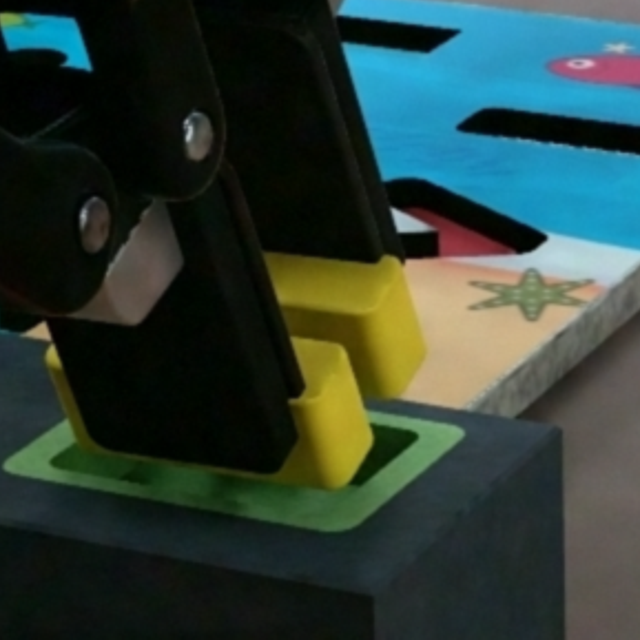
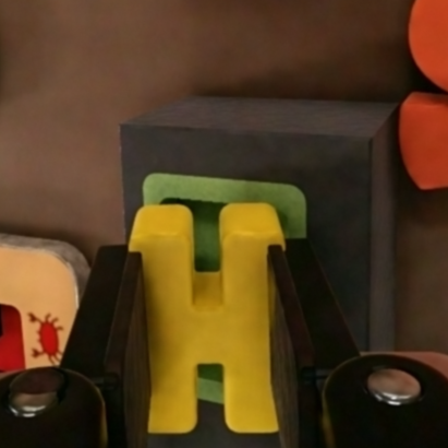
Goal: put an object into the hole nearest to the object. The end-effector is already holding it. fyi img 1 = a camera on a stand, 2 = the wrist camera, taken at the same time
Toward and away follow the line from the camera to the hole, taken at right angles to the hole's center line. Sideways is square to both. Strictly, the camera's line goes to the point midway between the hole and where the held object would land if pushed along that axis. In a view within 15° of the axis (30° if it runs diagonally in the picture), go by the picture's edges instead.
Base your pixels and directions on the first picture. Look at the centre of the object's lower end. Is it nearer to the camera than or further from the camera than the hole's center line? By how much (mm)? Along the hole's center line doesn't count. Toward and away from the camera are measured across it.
0.9 mm nearer
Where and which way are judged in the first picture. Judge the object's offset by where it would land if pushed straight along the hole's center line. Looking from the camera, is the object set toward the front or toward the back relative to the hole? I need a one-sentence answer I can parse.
It is set toward the front.
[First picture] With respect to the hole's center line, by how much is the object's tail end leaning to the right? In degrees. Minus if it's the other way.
-12.4
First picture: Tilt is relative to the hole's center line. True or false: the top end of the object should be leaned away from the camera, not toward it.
True
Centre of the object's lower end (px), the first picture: [253, 398]
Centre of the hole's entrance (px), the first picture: [235, 449]
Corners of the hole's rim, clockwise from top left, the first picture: [40, 465], [155, 386], [426, 432], [323, 517]
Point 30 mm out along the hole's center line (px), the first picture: [223, 176]
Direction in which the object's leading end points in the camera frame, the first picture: [0.19, 0.77, 0.61]
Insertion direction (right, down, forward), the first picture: [0.01, 0.95, 0.32]
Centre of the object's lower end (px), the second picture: [208, 297]
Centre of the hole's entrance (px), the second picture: [223, 295]
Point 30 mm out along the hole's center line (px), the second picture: [143, 387]
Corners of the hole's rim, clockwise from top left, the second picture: [158, 196], [288, 209], [289, 396], [165, 370]
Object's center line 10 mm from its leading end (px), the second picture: [208, 327]
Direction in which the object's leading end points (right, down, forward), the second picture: [0.03, -0.21, 0.98]
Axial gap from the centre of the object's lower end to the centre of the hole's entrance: 5.9 mm
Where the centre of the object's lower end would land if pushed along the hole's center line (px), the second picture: [221, 282]
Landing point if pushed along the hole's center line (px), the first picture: [255, 451]
